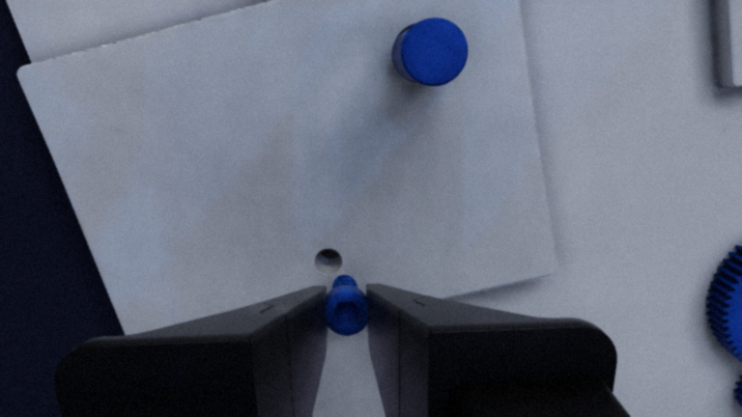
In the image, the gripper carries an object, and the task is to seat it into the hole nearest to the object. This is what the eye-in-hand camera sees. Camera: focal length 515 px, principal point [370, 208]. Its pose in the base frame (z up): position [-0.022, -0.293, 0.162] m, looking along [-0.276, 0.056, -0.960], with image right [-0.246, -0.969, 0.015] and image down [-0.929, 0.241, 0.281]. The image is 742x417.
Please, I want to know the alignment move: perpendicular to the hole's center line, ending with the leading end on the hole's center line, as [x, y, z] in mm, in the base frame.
[6.5, 4.3, 0.0]
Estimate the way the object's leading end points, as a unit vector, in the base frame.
[-0.14, 0.09, -0.99]
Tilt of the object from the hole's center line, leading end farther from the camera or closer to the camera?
Farther
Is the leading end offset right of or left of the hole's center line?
Right
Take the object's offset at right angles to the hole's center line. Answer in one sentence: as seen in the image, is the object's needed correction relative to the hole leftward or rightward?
Its needed correction is leftward.
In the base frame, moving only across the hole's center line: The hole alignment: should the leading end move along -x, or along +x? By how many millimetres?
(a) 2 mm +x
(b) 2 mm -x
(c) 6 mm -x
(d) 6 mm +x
d
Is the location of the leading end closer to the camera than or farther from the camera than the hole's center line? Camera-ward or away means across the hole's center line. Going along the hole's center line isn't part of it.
Farther
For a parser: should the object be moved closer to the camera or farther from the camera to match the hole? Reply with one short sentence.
It should be moved closer to the camera.
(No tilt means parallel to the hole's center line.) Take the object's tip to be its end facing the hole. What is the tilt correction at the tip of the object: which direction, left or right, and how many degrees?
Right, 2°
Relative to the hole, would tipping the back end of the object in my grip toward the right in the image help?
No
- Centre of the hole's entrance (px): [328, 261]
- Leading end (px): [344, 286]
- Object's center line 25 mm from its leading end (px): [346, 311]
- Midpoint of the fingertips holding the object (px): [350, 296]
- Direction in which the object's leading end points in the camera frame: [-0.07, -0.12, 0.99]
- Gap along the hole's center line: 8 mm
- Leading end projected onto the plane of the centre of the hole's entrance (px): [345, 275]
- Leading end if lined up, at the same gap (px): [326, 271]
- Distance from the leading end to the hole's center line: 8 mm
